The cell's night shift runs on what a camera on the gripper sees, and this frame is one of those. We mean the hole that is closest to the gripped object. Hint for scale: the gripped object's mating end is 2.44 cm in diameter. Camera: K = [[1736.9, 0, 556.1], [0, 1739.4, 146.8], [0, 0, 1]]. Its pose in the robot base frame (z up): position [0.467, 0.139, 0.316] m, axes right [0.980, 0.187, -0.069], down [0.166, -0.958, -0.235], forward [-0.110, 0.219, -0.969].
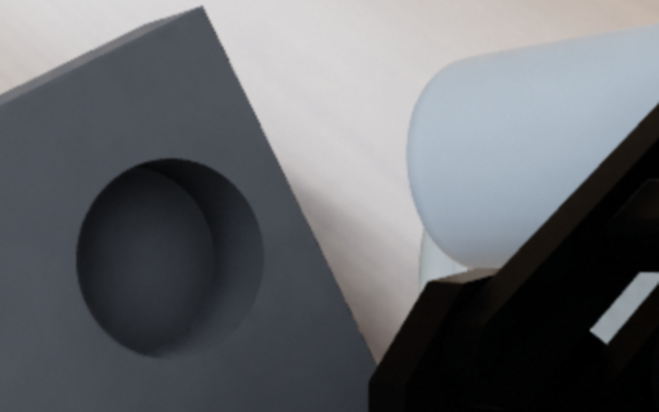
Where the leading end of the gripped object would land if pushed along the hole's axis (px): (168, 200)
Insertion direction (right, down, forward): [-0.59, 0.07, 0.81]

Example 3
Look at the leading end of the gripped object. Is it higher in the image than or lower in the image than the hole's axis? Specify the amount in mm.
9 mm higher
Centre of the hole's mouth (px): (173, 258)

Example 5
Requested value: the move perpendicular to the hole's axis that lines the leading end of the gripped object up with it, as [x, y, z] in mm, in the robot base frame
[2.2, -8.3, -1.9]

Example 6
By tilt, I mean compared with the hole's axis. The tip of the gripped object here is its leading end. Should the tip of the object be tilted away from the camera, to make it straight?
Yes

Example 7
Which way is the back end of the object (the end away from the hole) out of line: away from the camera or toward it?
Away from the camera
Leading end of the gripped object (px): (472, 166)

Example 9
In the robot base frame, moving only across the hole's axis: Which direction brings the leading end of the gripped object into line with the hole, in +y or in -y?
-y
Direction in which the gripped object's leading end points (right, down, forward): [-0.80, 0.11, 0.59]
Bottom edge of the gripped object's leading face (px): (482, 273)
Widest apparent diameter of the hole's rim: 200 px
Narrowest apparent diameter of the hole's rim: 187 px
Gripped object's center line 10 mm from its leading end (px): (543, 157)

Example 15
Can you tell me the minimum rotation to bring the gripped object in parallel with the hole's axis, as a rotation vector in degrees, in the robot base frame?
[5, -16, -5]
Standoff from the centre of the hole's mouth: 84 mm
